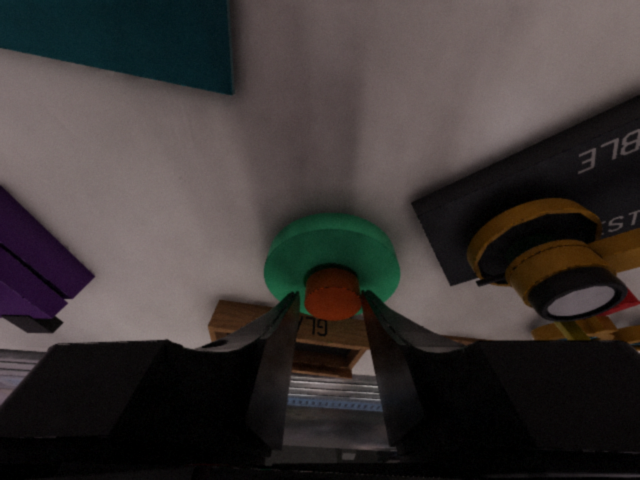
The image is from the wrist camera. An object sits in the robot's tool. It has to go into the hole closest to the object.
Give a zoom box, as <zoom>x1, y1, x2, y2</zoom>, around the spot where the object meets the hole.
<zoom>290, 210, 400, 320</zoom>
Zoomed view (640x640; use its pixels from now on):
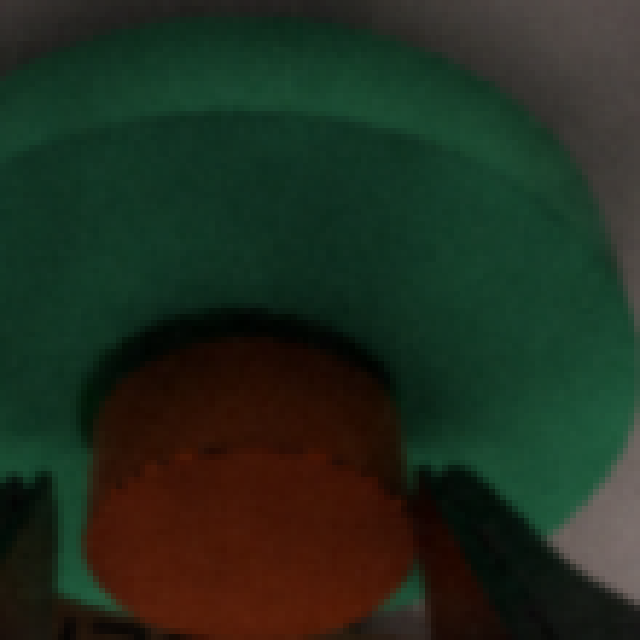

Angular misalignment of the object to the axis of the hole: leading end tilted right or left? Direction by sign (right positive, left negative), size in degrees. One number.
-0.8

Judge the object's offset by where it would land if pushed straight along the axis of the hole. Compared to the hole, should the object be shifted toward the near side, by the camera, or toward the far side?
Toward the near side, 3.2 mm.

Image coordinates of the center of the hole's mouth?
(238, 421)

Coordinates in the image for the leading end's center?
(247, 443)

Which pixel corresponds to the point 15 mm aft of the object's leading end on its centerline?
(249, 554)

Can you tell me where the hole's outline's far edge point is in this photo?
(239, 516)

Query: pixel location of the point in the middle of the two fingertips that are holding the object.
(245, 444)

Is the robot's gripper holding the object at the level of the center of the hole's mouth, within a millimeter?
yes

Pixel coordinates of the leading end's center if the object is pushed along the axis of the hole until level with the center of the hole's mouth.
(247, 438)

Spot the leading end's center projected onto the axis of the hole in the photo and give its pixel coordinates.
(238, 426)

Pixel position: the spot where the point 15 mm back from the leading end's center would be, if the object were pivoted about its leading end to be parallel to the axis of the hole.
(247, 555)
